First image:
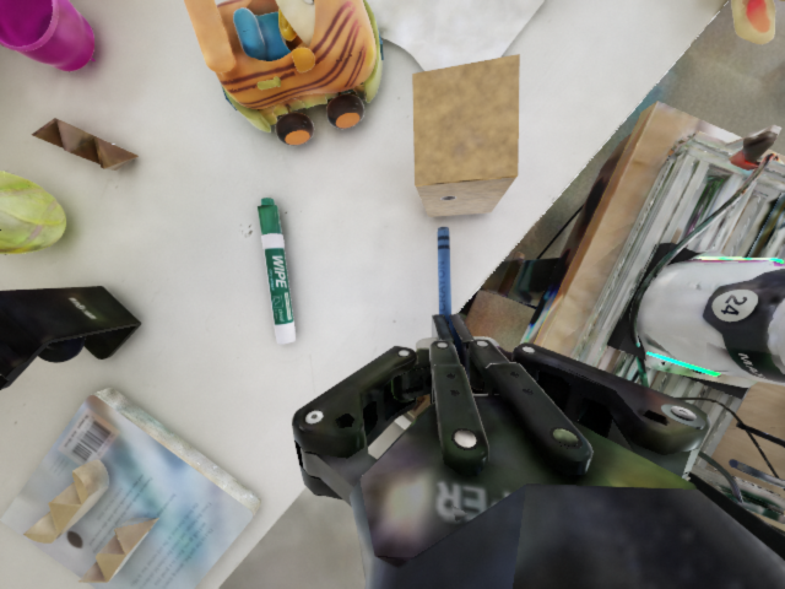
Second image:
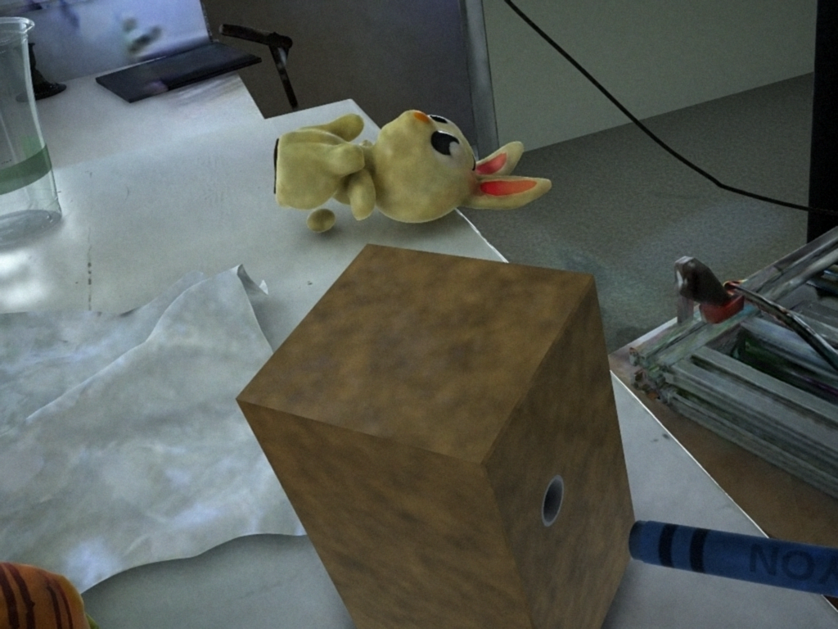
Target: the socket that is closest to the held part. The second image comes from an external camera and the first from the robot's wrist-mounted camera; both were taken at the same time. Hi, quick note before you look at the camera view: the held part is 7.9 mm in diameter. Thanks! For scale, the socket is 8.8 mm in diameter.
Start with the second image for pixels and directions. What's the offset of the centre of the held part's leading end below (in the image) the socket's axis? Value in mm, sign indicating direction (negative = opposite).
3
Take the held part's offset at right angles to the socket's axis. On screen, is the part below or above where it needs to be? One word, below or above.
below
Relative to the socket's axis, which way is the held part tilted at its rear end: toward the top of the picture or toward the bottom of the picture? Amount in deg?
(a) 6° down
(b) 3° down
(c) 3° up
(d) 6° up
d
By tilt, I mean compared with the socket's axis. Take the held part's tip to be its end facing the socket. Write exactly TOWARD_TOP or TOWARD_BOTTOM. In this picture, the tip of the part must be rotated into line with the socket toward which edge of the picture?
TOWARD_TOP
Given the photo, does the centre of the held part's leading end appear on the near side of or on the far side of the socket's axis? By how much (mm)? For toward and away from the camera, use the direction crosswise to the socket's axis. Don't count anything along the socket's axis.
2 mm to the near side
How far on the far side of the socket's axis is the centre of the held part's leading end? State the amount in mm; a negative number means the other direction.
-2
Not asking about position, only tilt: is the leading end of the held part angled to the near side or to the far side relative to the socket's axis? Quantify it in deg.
8° to the far side
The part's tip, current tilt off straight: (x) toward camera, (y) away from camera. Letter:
y
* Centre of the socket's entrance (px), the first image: [448, 198]
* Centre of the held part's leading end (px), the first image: [443, 228]
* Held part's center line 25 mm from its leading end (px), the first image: [444, 266]
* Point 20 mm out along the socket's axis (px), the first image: [448, 230]
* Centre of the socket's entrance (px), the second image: [552, 500]
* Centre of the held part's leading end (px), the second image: [635, 539]
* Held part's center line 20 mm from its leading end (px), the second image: [742, 557]
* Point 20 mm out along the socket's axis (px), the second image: [649, 527]
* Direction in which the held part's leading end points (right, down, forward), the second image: [-0.79, -0.01, 0.61]
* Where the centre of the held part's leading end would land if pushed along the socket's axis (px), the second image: [546, 514]
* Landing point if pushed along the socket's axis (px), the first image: [442, 198]
